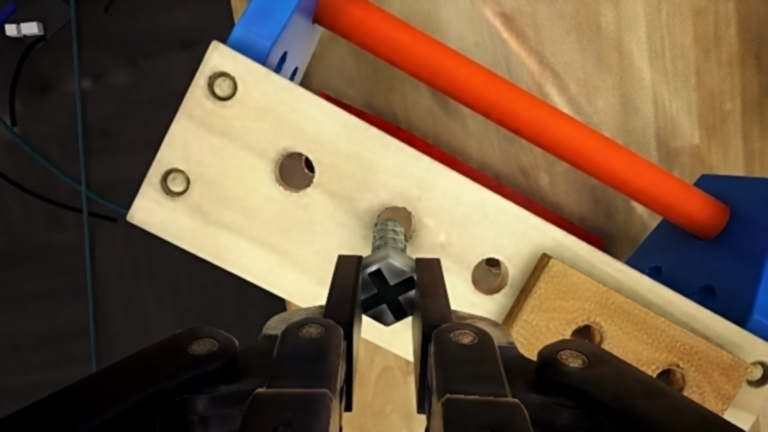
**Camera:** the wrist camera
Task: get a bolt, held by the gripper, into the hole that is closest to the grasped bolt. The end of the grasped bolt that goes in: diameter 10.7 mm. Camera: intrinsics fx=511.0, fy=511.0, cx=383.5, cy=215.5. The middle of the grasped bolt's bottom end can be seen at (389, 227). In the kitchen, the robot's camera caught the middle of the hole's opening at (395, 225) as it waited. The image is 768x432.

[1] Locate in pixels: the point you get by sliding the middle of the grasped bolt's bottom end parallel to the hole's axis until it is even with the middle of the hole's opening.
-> (388, 225)

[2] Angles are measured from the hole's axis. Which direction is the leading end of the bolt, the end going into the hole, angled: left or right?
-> right

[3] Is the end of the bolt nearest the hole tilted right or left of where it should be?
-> right

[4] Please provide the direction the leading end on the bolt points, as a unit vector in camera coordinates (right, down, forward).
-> [0.02, -0.32, 0.95]

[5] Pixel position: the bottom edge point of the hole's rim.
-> (395, 245)

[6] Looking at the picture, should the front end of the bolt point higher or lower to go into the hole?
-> lower

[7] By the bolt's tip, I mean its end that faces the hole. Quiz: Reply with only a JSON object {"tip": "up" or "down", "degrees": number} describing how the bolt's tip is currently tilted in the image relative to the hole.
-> {"tip": "up", "degrees": 11}

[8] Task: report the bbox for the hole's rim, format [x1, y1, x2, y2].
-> [376, 206, 414, 244]

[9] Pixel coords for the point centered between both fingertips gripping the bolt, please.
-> (387, 289)

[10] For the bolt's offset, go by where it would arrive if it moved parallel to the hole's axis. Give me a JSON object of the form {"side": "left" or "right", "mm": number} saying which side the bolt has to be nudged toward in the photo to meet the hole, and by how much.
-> {"side": "right", "mm": 2}

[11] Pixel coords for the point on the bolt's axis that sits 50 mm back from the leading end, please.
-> (387, 292)

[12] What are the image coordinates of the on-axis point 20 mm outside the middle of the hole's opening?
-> (400, 235)

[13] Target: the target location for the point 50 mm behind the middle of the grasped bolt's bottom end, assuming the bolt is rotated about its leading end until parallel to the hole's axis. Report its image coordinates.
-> (402, 256)

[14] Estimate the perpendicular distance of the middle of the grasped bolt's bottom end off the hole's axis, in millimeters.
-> 2 mm
